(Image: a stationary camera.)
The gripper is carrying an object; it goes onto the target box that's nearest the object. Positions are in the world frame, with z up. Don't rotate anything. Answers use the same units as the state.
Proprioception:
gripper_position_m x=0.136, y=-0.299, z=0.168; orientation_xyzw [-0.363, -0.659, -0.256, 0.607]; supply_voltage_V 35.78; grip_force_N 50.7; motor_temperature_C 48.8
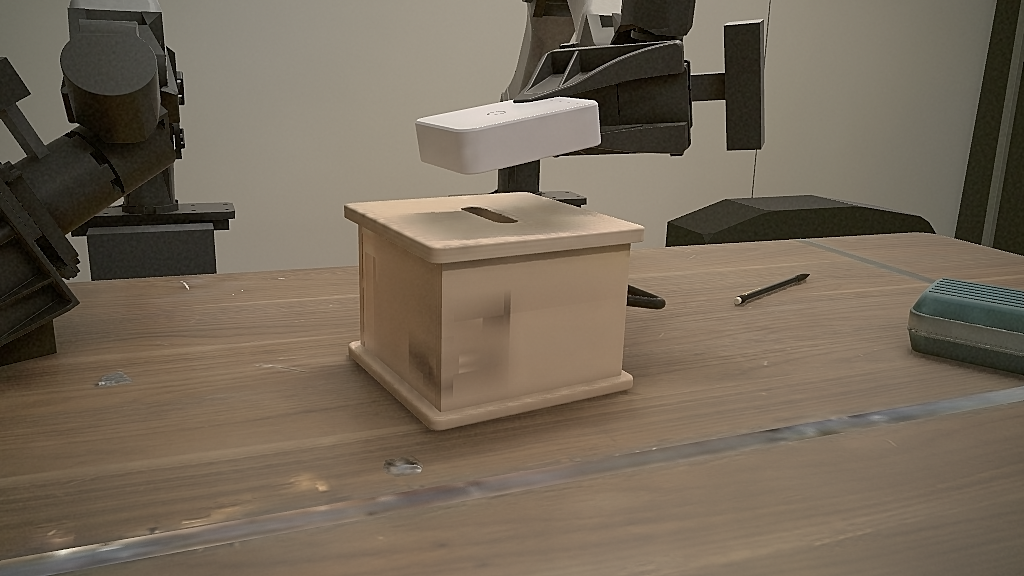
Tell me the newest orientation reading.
[-0.363, -0.659, -0.256, 0.607]

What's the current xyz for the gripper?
x=0.136, y=-0.299, z=0.168
